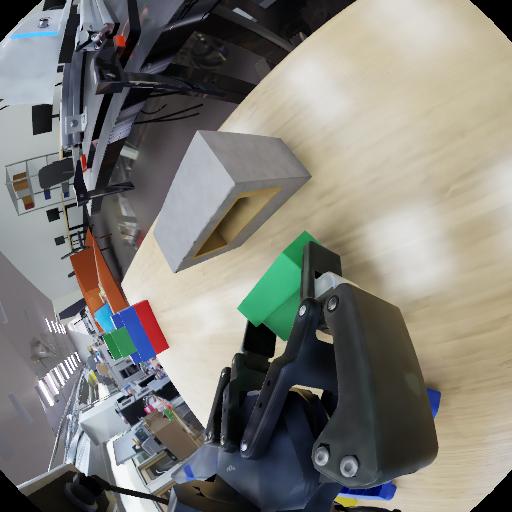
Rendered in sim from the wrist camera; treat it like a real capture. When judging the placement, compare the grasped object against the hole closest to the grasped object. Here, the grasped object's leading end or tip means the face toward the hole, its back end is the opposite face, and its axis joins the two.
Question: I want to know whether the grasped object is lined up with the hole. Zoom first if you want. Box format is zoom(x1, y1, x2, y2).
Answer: zoom(180, 140, 360, 320)
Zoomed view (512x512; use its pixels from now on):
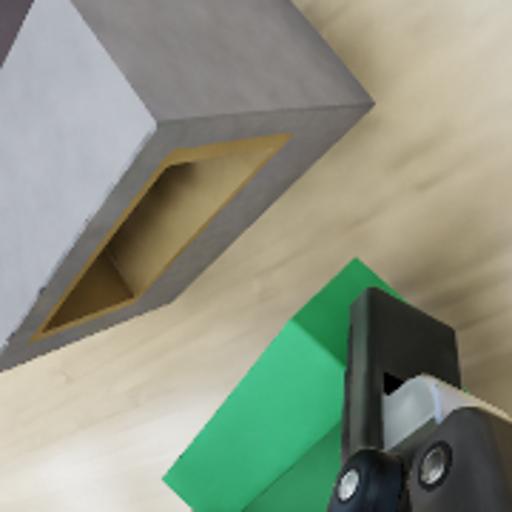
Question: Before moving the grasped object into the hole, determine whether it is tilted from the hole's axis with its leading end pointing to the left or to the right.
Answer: Left
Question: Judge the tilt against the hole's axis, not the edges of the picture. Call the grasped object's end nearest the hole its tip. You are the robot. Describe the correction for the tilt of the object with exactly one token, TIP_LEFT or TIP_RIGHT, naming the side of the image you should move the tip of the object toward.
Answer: TIP_RIGHT
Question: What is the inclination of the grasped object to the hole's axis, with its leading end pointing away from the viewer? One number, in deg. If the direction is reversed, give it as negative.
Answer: +1
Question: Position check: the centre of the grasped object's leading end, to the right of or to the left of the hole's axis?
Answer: Right
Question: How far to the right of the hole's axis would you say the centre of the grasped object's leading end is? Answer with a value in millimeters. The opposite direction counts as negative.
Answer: +3.6
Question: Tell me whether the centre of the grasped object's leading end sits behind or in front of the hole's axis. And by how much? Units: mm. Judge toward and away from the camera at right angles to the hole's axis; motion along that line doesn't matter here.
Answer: 2.1 mm behind
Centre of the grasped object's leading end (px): (251, 376)
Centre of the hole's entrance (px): (148, 246)
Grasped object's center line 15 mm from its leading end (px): (302, 422)
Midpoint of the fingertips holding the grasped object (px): (311, 395)
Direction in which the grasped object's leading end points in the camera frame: [-0.73, -0.66, 0.14]
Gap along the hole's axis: 37.0 mm
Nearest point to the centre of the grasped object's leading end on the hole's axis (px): (237, 385)
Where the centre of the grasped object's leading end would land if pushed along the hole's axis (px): (162, 239)
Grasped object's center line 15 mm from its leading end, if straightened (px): (288, 434)
